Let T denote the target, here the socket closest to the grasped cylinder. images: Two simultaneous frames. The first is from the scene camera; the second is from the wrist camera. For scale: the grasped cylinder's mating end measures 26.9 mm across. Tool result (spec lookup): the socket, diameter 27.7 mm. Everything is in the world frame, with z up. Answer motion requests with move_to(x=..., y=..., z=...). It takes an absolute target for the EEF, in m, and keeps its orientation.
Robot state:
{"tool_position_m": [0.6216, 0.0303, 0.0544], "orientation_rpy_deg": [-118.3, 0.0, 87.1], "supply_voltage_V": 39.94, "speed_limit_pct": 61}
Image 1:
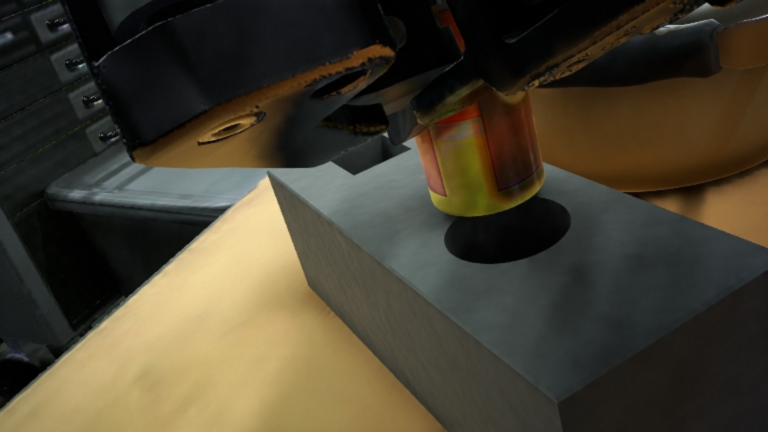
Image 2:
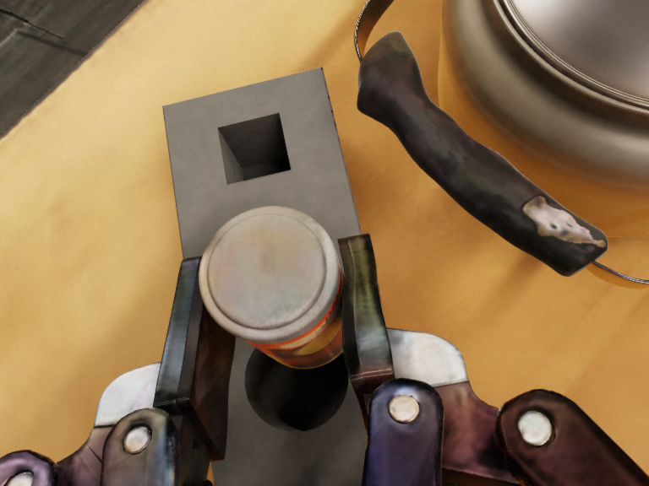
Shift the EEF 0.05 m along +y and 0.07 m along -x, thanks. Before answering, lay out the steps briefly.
Now at [0.6216, 0.0303, 0.0544]
Move by [-0.0700, 0.0500, 0.0000]
x: 0.6216 - 0.0700 = 0.5516
y: 0.0303 + 0.0500 = 0.0803
z: 0.0544 + 0.0000 = 0.0544
Answer: move_to(x=0.5516, y=0.0803, z=0.0544)

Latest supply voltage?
39.94 V
